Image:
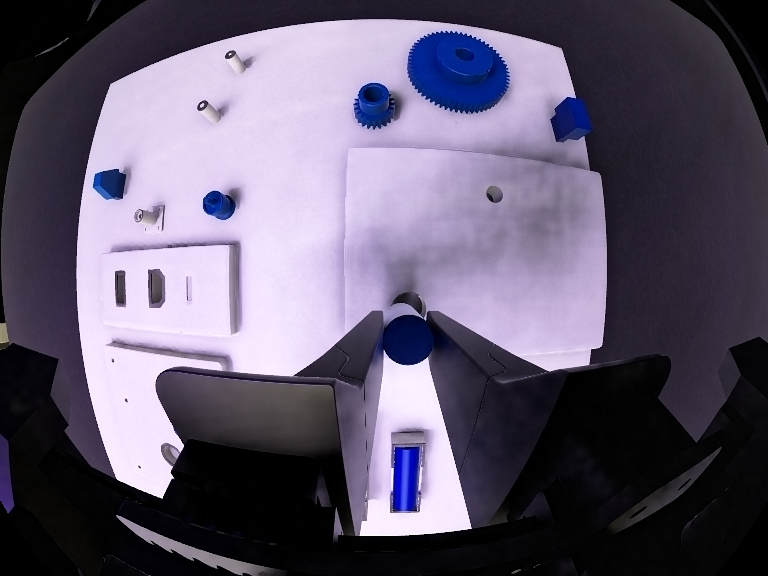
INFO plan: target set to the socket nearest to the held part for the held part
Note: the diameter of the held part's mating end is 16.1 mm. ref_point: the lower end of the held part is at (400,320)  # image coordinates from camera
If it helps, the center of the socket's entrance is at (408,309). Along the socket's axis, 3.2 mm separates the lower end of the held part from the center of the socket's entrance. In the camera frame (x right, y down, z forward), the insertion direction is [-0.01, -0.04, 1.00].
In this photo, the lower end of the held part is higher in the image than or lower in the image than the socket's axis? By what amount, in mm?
4 mm lower

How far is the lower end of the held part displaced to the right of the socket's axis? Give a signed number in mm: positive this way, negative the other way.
-4

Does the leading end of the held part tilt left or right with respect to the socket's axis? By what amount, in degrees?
1° right

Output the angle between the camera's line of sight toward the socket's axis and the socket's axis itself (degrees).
8

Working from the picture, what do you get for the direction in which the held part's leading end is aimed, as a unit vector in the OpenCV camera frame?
[0.01, -0.02, 1.00]

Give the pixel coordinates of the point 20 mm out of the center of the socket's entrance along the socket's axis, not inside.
(412,315)
